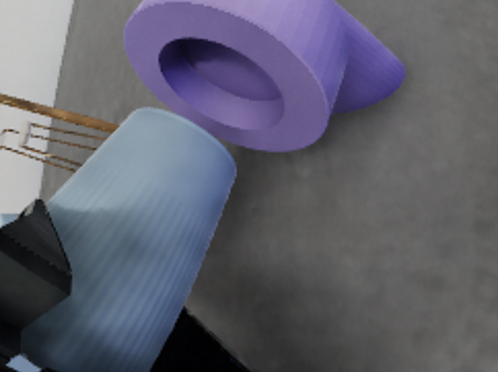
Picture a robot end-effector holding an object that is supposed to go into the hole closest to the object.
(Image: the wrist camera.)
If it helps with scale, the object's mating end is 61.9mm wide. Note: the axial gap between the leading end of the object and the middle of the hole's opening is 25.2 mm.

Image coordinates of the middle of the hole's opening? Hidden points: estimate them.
[219, 88]
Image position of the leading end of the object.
[182, 146]
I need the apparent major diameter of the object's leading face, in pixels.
120
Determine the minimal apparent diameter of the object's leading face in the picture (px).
47
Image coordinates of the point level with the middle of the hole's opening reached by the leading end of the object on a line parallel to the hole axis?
[206, 105]
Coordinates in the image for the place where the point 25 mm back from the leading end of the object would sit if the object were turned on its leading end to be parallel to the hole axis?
[156, 190]
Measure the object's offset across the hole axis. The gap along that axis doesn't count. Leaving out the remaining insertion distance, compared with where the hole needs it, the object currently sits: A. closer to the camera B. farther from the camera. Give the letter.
B
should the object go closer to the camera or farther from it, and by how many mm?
closer to the camera, 21 mm
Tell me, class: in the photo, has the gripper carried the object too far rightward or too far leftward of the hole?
It has carried it too far leftward.
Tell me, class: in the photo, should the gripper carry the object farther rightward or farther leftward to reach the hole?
It should carry it farther rightward.
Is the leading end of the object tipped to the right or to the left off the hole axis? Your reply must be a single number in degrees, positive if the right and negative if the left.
1
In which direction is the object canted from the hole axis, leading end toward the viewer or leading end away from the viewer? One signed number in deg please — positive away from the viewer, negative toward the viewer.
2
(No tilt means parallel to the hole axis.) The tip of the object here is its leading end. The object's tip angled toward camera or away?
away
